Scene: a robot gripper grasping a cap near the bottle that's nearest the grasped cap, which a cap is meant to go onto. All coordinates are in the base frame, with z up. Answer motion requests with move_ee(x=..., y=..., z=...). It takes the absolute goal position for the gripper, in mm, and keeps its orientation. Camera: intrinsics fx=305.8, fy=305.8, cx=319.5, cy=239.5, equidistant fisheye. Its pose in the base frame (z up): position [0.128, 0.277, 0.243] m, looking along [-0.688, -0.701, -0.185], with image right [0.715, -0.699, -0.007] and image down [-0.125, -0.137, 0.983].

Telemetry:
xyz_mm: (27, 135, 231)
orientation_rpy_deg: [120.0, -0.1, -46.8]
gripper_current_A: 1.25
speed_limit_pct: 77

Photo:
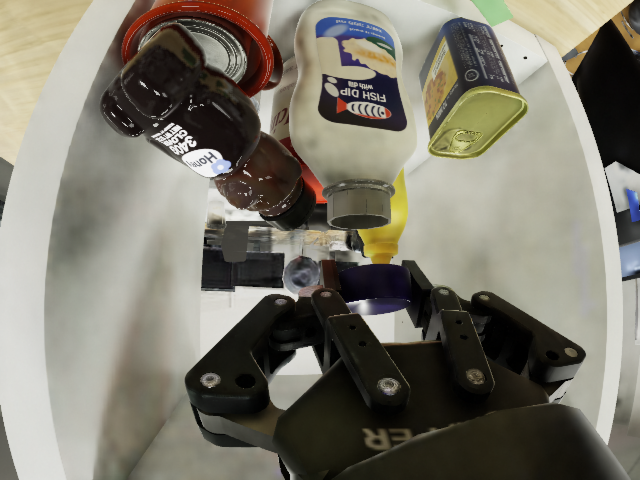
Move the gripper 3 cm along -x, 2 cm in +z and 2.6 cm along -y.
move_ee(x=-3, y=109, z=251)
